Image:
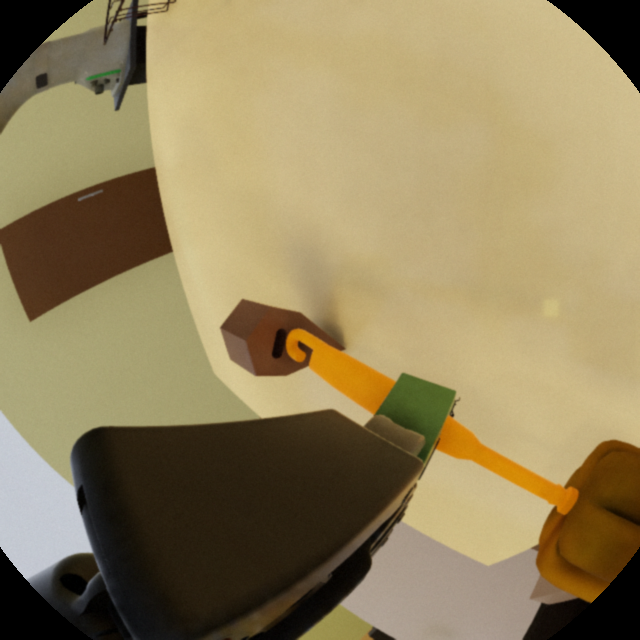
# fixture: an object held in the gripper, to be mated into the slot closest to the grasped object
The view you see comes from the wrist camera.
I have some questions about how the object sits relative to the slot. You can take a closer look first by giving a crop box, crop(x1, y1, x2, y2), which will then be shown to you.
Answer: crop(240, 290, 380, 430)
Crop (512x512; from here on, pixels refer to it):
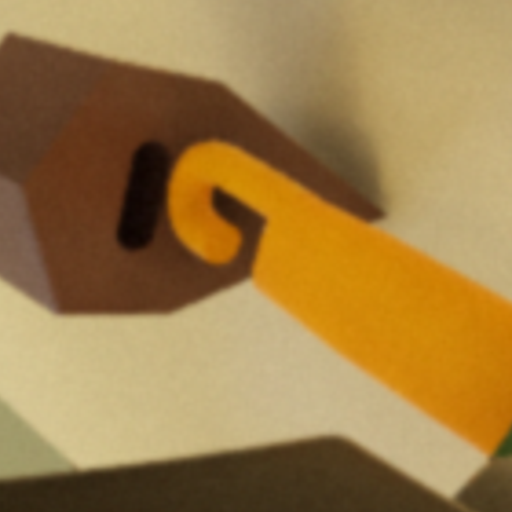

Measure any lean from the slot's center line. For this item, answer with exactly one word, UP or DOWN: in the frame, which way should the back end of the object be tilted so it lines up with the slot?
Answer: UP

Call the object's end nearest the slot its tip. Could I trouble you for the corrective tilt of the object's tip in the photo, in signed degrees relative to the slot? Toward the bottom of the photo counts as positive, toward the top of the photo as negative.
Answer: +8°

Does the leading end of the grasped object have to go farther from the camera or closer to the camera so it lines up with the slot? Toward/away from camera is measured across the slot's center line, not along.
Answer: closer

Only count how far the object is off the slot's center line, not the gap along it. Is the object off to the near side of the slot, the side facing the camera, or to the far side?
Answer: far

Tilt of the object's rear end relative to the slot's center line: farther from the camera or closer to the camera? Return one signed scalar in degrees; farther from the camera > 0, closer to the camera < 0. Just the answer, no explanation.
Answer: -1

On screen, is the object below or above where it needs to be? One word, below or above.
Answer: above

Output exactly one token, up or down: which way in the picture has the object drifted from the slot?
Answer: up

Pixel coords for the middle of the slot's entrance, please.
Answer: [143, 196]

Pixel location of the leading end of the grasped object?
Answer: [180, 175]

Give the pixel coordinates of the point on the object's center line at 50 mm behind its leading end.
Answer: [414, 324]

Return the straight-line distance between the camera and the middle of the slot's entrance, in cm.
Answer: 15.4 cm

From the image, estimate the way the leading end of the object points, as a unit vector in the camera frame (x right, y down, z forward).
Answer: [-0.64, -0.32, 0.70]

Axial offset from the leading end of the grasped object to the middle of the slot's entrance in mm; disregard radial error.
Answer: 3 mm

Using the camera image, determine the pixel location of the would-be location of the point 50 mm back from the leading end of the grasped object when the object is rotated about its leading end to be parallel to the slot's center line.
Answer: [443, 271]

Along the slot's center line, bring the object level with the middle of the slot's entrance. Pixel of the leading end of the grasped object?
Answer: [168, 170]
